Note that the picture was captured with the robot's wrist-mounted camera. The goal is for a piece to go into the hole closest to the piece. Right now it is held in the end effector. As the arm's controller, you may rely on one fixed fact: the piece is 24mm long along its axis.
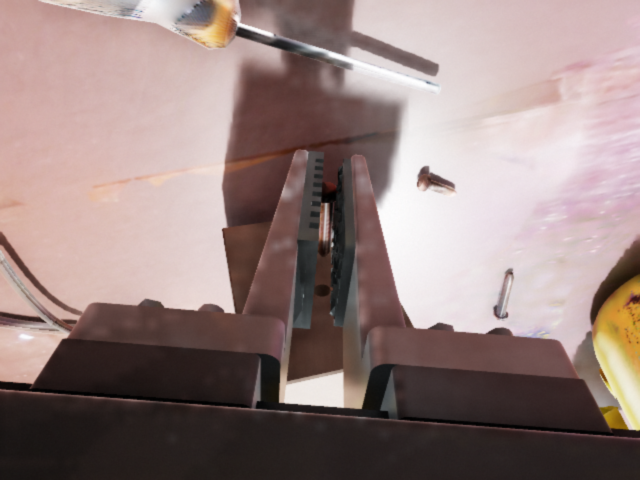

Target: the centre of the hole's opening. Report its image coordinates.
(322, 290)
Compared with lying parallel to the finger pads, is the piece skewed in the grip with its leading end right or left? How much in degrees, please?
right, 3°
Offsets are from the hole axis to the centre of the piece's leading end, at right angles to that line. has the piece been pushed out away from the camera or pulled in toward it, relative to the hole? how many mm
pushed out away from the camera, 1.9 mm
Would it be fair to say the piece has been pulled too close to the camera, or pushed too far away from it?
pushed
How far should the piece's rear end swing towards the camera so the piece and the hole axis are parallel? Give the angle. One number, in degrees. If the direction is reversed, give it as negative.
-1
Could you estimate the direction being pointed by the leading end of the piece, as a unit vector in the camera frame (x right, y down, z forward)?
[-0.02, 0.76, 0.65]
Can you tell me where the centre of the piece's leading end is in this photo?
(323, 254)
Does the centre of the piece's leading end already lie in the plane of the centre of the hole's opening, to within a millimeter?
no
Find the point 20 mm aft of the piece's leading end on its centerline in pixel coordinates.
(325, 199)
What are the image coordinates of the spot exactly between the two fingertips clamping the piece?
(326, 193)
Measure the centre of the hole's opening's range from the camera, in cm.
13.8 cm
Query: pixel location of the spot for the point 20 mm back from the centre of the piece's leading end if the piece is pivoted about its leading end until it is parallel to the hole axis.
(326, 198)
